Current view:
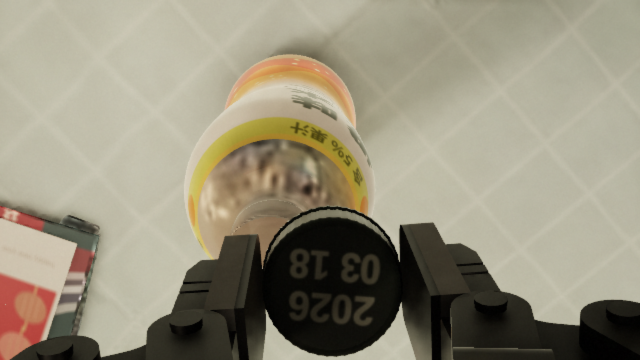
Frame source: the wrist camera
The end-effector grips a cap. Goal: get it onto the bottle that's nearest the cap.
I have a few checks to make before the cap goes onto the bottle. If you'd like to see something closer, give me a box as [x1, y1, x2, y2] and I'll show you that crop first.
[130, 20, 470, 360]
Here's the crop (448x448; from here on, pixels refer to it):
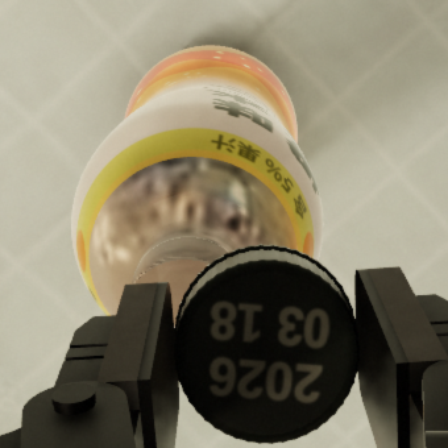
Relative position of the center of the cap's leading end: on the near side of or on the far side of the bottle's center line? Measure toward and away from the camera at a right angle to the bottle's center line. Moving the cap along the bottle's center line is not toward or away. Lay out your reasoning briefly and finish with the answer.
Leading end at [265, 334], bottle at [185, 315]
Gap along the axis ≈ 38.5 mm
Pushed straight on, it lands at [259, 259]
Its miss has a component of 58.3 px to the near side
Scale that way ≈ 4.52 px/mm
Offset = 58.3 / 4.52 = 12.9 mm
So: near side
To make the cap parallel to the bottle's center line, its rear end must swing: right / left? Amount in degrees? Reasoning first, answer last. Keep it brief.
Leading end at [265, 334]
10 mm back along its center line: [266, 344]
If it were straight, that would be at [267, 359]
The difference has a component of 1.0 px left
At about 6.28 px/mm, that's 1.0 / 6.28 = 0.2 mm
Its rear end leans asin(0.2 / 10) = 1° that way, so its leading end points right
So: right, 1 degree
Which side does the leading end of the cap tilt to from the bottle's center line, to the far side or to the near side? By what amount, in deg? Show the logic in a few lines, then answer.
Leading end at [265, 334]
10 mm back along its center line: [266, 344]
If it were straight, that would be at [267, 359]
The difference has a component of 13.4 px to the near side
At about 5.79 px/mm, that's 13.4 / 5.79 = 2.3 mm
Its rear end leans asin(2.3 / 10) = 13° that way, so its leading end points to the far side
So: far side, 13 degrees
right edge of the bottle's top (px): [245, 317]
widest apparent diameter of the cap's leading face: 181 px
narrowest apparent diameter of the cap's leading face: 178 px
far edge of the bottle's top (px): [184, 370]
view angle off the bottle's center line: 22 degrees
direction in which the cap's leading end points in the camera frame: [-0.01, -0.05, 1.00]
